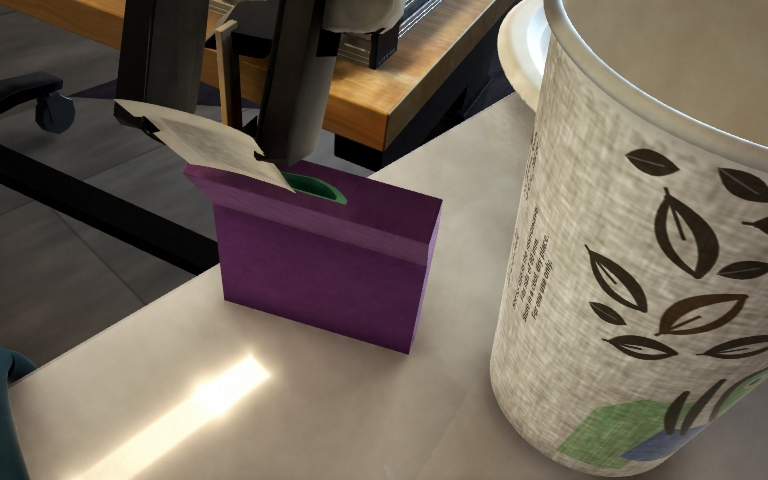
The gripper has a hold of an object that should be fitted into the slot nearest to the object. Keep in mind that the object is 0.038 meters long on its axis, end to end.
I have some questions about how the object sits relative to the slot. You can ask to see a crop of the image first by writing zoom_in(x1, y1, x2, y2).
zoom_in(80, 0, 380, 300)
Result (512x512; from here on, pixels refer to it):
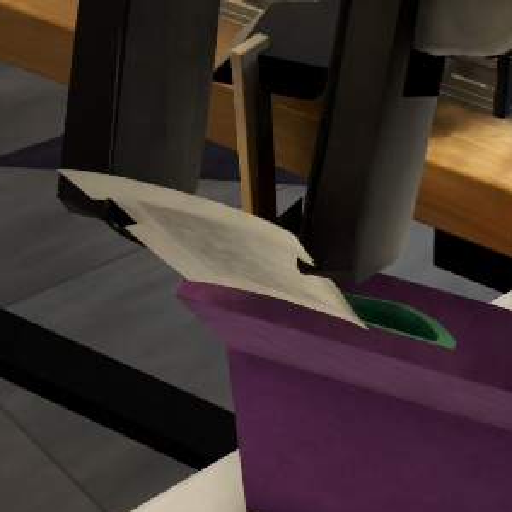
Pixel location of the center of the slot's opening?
(345, 302)
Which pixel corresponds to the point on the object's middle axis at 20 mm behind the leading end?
(232, 253)
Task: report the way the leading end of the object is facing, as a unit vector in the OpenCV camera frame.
[0.06, 0.19, 0.98]
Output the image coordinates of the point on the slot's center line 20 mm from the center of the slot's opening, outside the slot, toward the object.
(312, 246)
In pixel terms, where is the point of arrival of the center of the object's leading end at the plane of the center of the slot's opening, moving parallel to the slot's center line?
(284, 308)
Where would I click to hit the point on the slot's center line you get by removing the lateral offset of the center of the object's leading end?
(341, 296)
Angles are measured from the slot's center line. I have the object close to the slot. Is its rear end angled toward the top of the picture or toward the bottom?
Bottom
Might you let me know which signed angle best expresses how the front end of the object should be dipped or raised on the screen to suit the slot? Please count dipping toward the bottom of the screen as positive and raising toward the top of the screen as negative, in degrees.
+3.3°
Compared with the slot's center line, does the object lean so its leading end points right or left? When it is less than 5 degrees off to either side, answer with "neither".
neither
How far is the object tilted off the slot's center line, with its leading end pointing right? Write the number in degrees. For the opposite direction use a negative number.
1.0
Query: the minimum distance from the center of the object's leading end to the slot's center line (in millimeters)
8.6
